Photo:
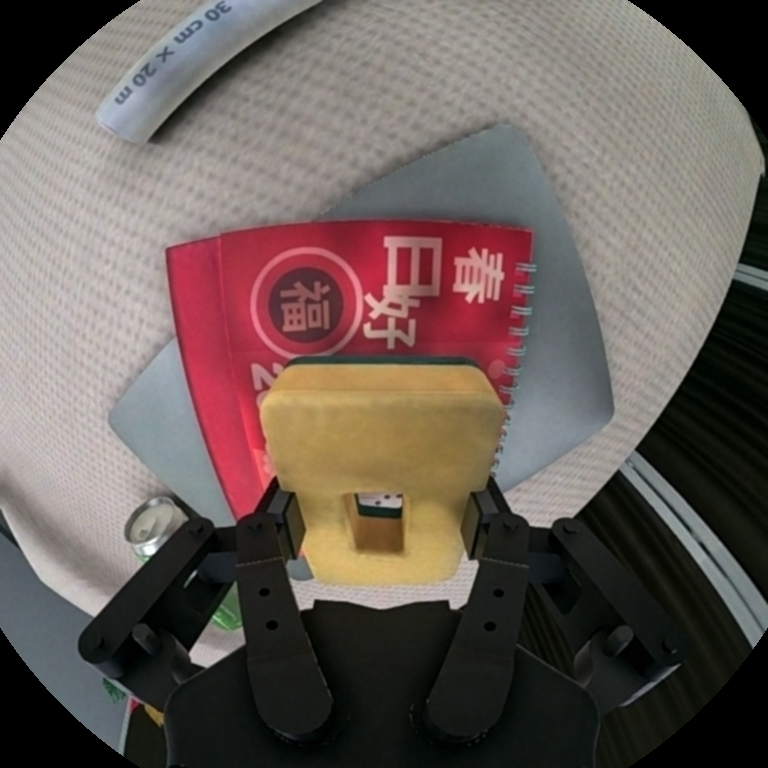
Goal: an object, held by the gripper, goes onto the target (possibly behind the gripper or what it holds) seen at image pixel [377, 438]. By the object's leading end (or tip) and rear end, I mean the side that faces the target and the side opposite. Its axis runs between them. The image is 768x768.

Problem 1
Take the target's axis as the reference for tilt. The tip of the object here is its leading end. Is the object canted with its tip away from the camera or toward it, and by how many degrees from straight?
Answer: Tip toward the camera, 2°
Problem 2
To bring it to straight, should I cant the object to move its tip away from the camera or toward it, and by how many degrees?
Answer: Tip away from the camera, 2°
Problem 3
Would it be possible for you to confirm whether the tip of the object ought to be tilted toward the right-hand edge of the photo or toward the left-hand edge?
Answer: It ought to be tilted toward the left-hand edge.
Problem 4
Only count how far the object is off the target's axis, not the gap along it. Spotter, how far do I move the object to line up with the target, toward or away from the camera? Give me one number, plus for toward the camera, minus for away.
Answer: -1.6 mm
